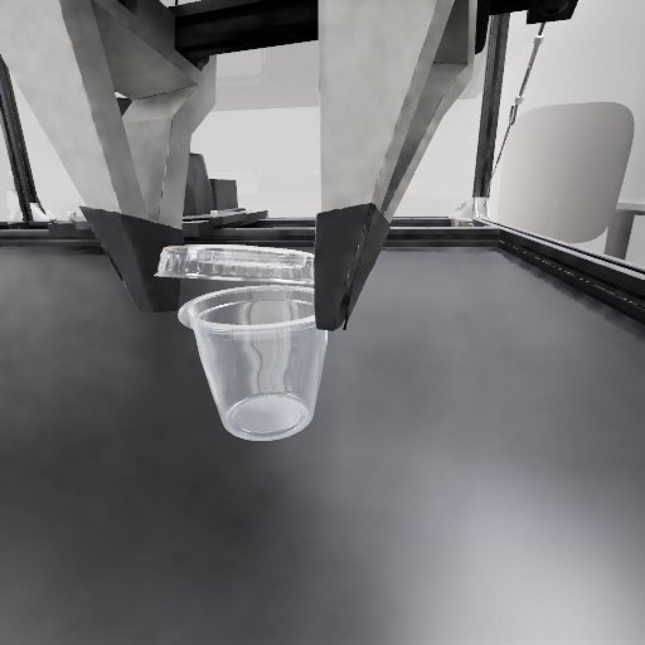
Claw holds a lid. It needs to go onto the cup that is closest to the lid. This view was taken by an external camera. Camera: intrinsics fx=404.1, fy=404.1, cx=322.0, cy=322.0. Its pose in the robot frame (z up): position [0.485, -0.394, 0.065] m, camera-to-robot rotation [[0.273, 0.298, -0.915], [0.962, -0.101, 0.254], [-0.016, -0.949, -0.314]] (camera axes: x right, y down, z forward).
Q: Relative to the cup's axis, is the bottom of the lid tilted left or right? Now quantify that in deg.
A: 6° left

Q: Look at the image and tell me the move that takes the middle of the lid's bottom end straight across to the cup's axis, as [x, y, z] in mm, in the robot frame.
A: [1.7, 3.0, 0.0]

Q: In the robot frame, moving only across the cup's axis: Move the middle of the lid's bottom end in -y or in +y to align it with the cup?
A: +y

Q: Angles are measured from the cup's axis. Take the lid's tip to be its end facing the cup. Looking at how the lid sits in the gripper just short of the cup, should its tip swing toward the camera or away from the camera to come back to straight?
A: Its tip should swing 12° away from the camera.

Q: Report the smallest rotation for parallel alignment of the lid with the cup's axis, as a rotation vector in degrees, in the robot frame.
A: [7, 11, 0]

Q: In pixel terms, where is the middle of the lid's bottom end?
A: (247, 281)

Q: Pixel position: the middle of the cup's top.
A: (261, 302)

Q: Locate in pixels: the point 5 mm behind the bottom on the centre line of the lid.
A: (248, 262)

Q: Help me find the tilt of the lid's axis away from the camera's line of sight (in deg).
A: 90

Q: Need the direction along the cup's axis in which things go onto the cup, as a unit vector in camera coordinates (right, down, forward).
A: [0.02, 0.95, 0.31]

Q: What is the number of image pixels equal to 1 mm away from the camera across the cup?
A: 1.0

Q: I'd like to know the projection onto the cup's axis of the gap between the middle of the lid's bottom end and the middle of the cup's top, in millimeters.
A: 6

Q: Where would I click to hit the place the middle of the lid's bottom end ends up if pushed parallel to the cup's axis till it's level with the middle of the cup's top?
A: (249, 302)

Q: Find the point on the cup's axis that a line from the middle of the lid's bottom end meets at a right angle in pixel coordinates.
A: (259, 281)
